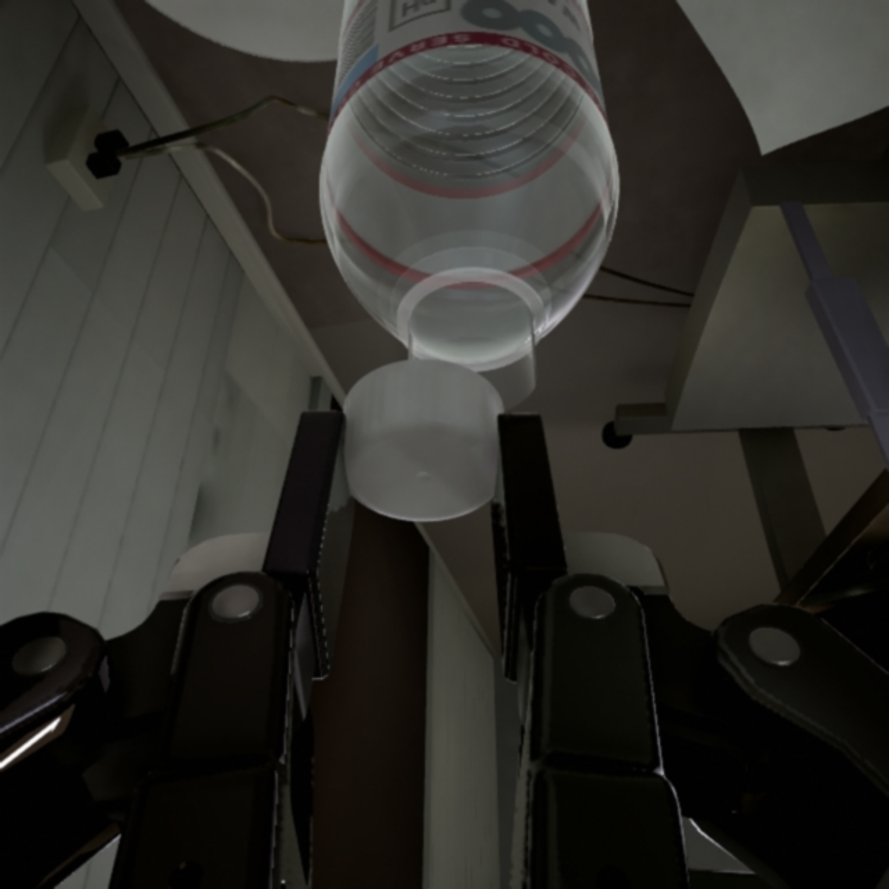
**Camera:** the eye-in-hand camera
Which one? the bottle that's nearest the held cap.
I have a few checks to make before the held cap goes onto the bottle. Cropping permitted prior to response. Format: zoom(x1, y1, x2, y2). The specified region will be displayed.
zoom(240, 220, 660, 640)
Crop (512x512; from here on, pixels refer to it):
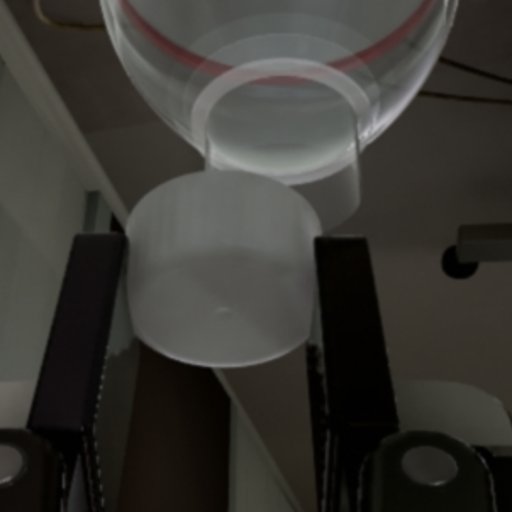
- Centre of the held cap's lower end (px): [224, 241]
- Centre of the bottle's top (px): [281, 131]
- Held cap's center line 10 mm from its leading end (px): [223, 296]
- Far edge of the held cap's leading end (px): [226, 301]
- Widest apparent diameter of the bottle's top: 183 px
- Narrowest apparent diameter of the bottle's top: 124 px
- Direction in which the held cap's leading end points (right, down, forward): [-0.01, -0.77, 0.64]
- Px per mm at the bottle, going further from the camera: 4.3
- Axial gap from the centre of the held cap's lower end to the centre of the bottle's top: 0.0237 m
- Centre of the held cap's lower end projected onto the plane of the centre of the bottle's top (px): [227, 115]
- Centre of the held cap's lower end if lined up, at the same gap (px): [283, 255]
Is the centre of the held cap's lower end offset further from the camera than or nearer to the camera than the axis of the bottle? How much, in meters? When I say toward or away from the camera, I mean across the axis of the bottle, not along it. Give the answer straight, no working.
Nearer, 0.0035 m
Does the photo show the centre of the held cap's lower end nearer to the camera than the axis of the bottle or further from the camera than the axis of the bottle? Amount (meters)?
Nearer, 0.0035 m
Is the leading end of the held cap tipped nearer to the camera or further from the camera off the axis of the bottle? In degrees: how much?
Further, 7 degrees
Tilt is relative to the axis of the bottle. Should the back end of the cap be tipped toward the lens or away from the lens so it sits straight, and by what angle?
Away from the lens, 7°
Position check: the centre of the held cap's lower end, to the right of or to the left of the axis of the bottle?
Left
